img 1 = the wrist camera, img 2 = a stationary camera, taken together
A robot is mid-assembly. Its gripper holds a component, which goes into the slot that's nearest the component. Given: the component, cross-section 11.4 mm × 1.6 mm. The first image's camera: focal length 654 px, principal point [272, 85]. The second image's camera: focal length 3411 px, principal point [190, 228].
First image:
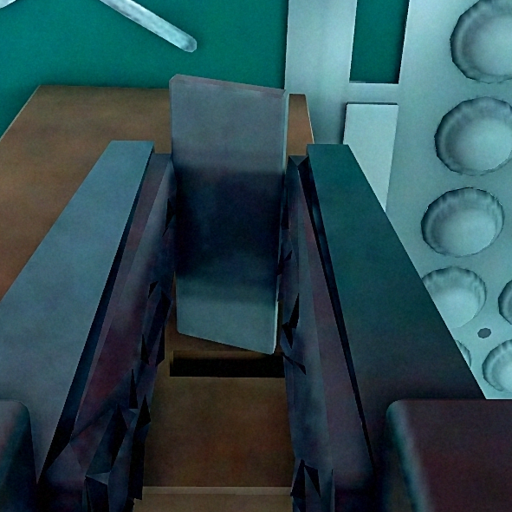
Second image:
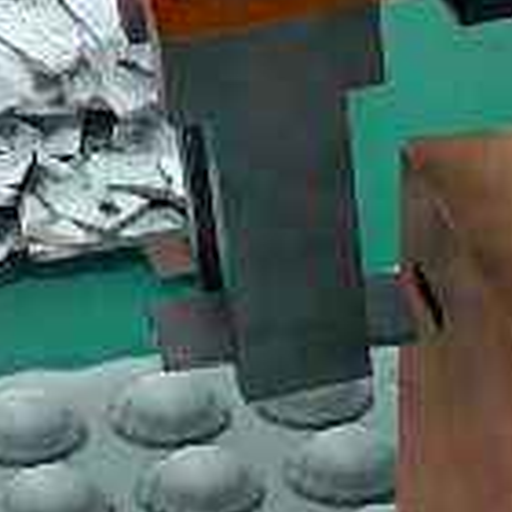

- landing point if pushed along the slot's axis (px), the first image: [225, 357]
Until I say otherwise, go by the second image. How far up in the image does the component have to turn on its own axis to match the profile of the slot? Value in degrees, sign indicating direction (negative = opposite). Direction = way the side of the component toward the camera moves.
16
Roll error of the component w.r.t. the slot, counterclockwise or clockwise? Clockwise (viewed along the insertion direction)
clockwise
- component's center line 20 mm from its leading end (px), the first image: [227, 192]
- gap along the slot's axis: 2.6 mm
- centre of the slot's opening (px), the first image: [227, 363]
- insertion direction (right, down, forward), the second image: [0.98, -0.11, 0.17]
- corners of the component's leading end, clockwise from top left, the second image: [397, 270], [420, 335], [419, 344], [396, 279]
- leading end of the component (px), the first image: [226, 339]
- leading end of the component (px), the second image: [408, 306]
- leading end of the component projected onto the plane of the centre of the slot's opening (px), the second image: [429, 304]
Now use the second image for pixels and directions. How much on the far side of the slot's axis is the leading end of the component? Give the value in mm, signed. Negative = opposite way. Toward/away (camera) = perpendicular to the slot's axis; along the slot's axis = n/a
0.2
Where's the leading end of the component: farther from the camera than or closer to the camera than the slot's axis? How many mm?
0.2 mm farther
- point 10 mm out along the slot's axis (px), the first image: [229, 295]
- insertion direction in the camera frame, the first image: [-0.05, 0.91, 0.41]
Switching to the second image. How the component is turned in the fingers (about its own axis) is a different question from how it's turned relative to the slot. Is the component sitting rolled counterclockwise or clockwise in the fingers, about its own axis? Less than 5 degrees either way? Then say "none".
clockwise
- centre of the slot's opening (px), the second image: [428, 296]
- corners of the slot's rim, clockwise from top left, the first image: [170, 350], [286, 351], [287, 377], [166, 376]
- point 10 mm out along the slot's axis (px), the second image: [350, 305]
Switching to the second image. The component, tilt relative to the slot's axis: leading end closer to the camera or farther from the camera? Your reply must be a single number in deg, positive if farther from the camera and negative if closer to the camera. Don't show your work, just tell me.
1
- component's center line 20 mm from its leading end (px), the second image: [251, 325]
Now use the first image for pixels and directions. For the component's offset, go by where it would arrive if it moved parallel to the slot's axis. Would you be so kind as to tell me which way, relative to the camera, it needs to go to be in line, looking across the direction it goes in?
Toward the camera
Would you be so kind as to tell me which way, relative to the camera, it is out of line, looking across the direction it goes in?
Away from the camera
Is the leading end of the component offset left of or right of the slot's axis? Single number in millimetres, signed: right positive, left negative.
-0.3
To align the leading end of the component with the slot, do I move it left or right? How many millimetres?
0.3 mm right
